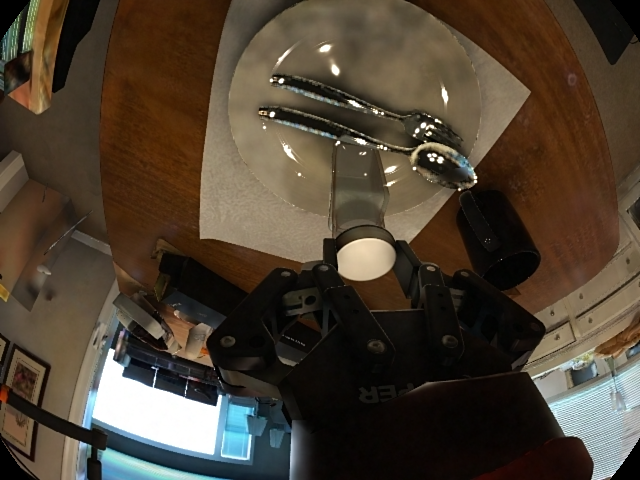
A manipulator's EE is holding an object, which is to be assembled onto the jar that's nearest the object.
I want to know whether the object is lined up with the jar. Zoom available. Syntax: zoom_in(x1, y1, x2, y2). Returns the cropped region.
zoom_in(300, 190, 400, 290)
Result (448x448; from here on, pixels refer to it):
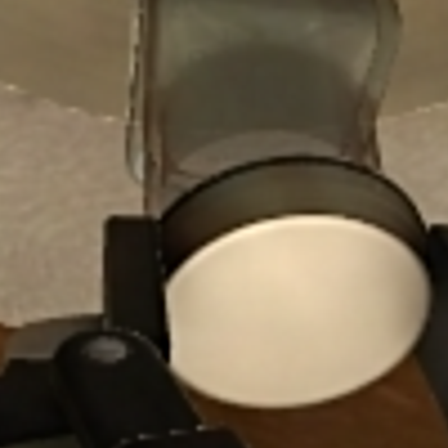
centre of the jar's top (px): [265, 207]
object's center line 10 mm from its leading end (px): [293, 313]
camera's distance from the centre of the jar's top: 17.9 cm
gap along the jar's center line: 9.1 mm
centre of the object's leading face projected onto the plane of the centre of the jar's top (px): [281, 219]
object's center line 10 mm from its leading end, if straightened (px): [287, 318]
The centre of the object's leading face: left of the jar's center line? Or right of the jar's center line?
right
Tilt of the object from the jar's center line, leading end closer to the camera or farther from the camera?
farther
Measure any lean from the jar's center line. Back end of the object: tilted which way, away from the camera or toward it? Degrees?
Toward the camera, 5.3°
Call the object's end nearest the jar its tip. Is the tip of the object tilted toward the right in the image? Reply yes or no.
no
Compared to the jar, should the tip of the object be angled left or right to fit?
Right.
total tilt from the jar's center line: 7.1 degrees
